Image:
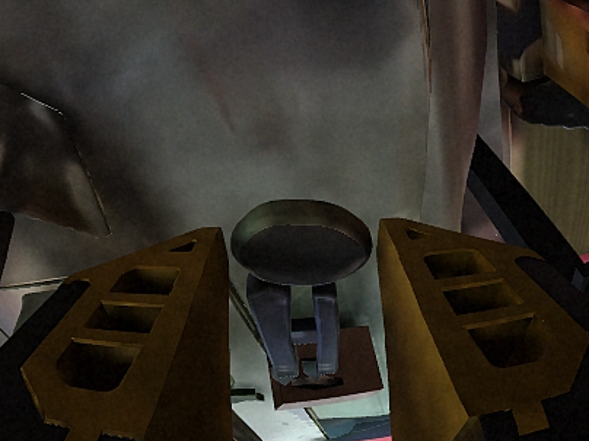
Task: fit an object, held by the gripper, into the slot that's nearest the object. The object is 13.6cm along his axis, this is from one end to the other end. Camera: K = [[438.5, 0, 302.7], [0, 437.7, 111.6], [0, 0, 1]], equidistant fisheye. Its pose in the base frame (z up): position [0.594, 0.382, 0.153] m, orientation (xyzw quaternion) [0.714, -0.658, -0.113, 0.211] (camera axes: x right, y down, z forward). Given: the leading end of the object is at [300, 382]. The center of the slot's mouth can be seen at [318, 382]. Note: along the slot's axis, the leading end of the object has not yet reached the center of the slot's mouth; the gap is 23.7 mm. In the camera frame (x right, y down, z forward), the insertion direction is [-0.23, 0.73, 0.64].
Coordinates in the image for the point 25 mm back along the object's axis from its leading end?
[297, 367]
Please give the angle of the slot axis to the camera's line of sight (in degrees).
20
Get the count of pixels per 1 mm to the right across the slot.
1.9
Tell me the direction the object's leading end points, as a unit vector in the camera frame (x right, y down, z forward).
[0.04, 0.76, 0.64]
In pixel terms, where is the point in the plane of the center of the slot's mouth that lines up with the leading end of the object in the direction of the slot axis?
[289, 392]
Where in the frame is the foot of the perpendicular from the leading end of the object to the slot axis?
[331, 371]
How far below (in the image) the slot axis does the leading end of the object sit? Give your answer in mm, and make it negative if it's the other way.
5.9
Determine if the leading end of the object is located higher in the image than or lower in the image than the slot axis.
lower
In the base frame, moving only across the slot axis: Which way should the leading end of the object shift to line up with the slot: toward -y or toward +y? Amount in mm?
15.1 mm -y
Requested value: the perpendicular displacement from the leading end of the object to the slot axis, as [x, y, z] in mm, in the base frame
[-0.2, -15.1, -4.8]
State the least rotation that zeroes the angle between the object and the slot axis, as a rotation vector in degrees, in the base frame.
[4, -2, -15]
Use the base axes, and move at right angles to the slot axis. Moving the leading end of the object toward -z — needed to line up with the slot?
yes
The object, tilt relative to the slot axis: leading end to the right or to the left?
right
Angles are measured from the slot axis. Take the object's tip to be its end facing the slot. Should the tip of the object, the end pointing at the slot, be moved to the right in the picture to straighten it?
No
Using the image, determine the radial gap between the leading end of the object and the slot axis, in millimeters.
15.9
